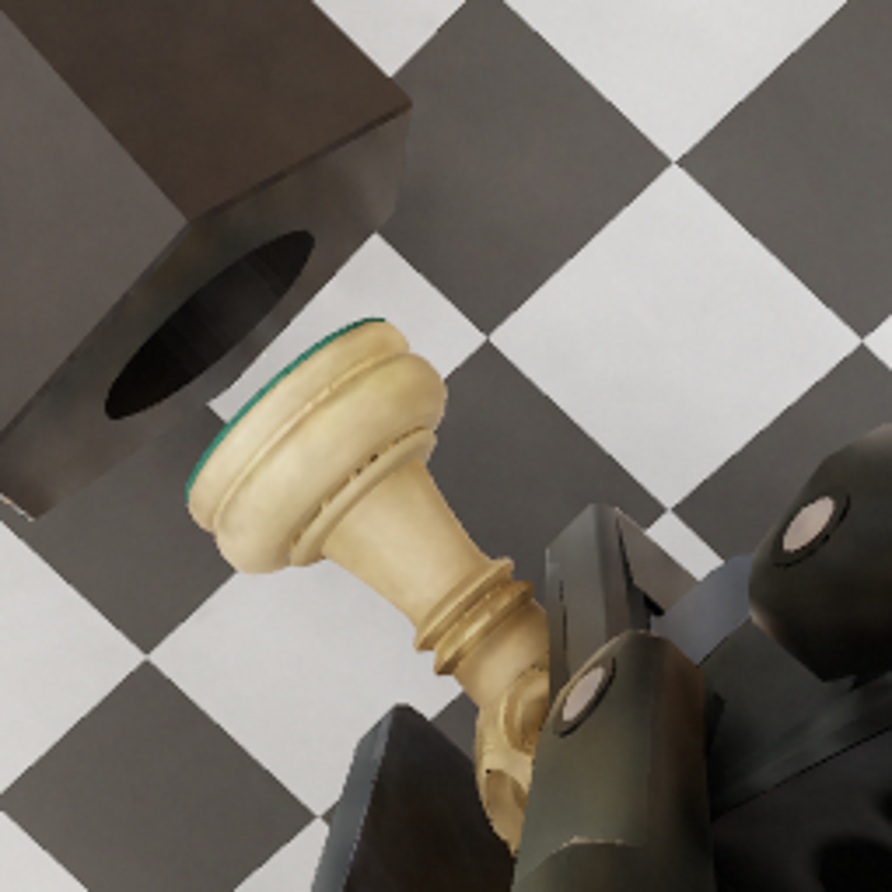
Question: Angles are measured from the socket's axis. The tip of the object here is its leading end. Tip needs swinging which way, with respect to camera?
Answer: Toward the camera.
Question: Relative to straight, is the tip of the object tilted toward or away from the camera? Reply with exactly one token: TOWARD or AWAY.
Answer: AWAY
